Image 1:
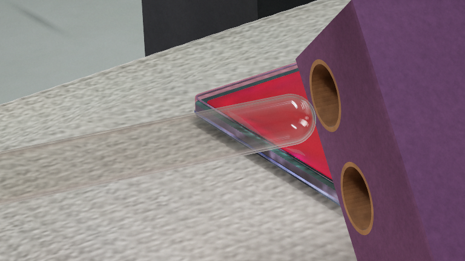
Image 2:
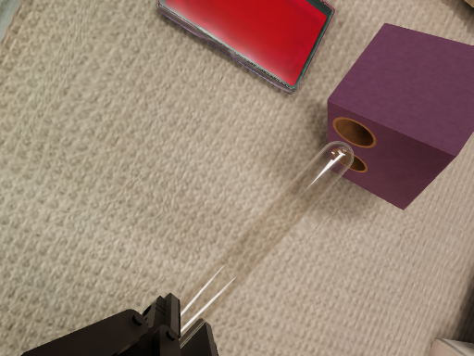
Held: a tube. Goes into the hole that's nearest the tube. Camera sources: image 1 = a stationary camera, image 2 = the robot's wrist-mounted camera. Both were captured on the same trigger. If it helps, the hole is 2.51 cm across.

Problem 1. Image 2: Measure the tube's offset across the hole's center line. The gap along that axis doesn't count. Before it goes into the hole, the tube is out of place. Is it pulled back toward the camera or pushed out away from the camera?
Pushed out
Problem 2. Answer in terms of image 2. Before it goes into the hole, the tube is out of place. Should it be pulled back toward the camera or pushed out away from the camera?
Pulled back
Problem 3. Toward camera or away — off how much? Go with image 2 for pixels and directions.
6.3 mm away from the camera.
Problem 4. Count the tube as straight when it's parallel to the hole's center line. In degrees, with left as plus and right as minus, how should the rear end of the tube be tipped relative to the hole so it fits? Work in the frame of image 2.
-7°
